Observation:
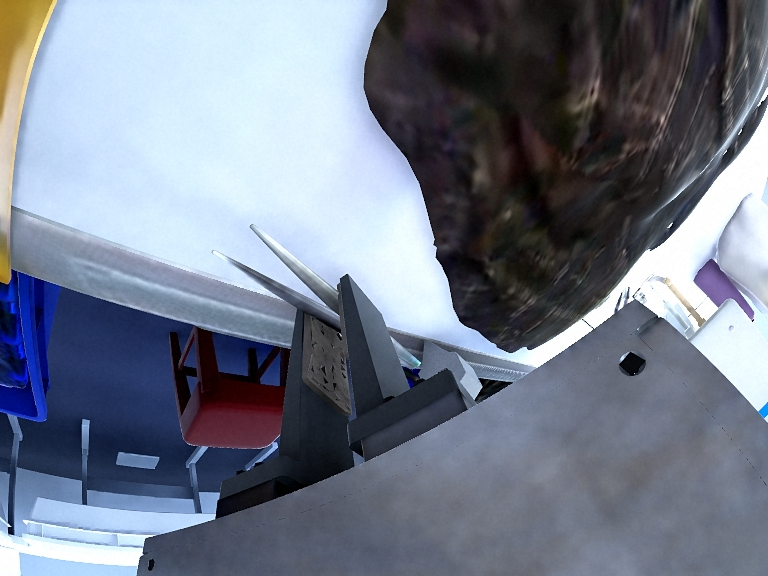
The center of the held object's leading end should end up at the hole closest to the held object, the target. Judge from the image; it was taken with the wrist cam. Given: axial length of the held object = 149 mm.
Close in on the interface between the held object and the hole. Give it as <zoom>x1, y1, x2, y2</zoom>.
<zoom>400, 320, 500, 420</zoom>
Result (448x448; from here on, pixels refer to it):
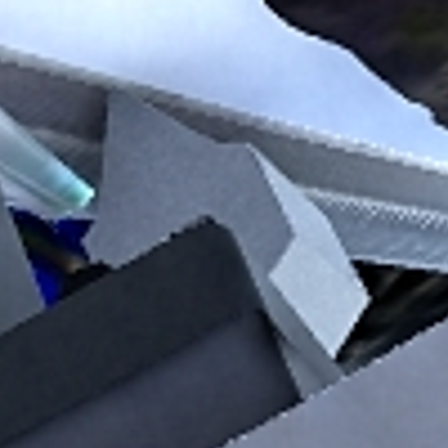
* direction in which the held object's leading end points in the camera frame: [0.45, 0.43, 0.79]
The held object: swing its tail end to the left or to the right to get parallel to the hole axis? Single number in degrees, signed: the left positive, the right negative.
2
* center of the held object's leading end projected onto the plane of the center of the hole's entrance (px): x=137, y=250
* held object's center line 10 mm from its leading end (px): x=44, y=188
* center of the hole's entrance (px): x=185, y=238
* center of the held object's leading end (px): x=71, y=207
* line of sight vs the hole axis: 26 degrees
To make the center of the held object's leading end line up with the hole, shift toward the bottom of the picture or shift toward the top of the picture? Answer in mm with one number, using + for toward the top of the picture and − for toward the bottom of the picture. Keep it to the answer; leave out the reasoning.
0.6
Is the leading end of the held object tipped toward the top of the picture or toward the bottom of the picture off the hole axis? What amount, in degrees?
2 degrees up
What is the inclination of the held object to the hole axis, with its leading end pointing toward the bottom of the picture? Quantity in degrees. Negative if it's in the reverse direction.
-2
